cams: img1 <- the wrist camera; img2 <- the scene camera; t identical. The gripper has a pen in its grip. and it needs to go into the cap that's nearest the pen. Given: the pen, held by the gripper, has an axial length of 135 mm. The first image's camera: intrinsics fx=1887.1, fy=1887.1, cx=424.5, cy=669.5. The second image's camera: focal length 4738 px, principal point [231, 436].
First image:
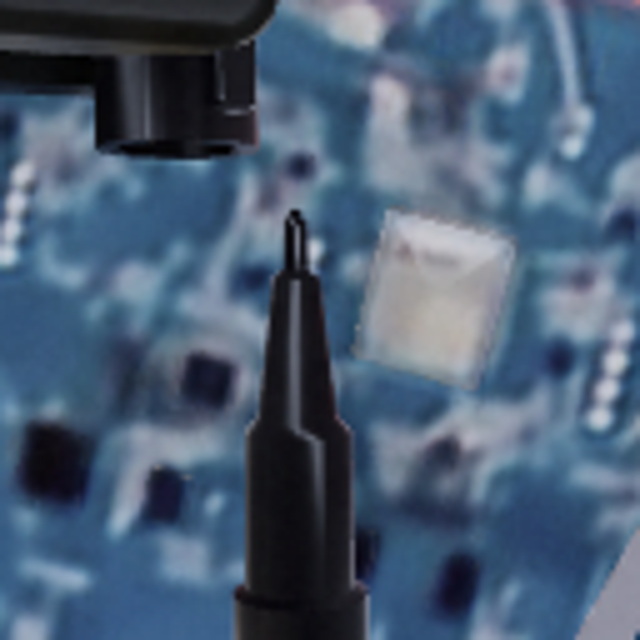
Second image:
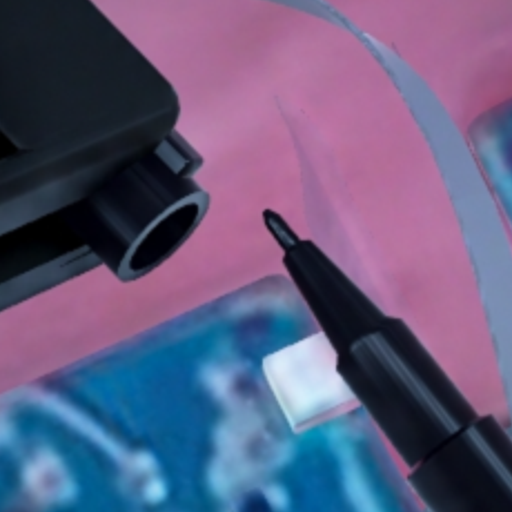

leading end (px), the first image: [295, 208]
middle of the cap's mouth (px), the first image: [177, 148]
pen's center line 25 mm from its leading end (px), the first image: [299, 571]
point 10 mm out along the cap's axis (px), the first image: [179, 300]
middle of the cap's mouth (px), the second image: [163, 236]
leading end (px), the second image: [265, 210]
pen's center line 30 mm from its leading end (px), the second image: [473, 479]
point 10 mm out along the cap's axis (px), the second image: [237, 315]
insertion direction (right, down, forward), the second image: [-0.66, -0.70, 0.27]
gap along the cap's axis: 4.1 mm
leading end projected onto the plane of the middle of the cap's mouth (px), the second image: [234, 178]
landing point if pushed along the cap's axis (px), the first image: [295, 144]
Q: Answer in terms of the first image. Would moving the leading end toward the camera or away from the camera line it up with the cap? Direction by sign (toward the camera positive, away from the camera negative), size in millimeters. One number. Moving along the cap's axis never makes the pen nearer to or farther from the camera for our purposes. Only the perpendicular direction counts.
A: -3.0
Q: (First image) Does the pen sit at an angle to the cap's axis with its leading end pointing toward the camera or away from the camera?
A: toward
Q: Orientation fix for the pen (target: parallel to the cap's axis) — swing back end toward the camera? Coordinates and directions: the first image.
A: yes
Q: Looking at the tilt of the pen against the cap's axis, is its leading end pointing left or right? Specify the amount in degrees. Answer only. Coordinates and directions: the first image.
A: left, 1°
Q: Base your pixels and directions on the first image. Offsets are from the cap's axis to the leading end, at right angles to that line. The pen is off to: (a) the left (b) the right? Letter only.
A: b
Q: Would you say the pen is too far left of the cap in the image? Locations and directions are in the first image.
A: No
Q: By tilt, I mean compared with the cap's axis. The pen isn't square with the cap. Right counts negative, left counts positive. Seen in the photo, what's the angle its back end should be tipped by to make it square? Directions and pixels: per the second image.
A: -6°
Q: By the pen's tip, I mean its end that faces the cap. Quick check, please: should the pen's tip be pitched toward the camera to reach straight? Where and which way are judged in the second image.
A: No
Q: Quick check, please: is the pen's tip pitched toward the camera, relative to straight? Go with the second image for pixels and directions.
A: Yes
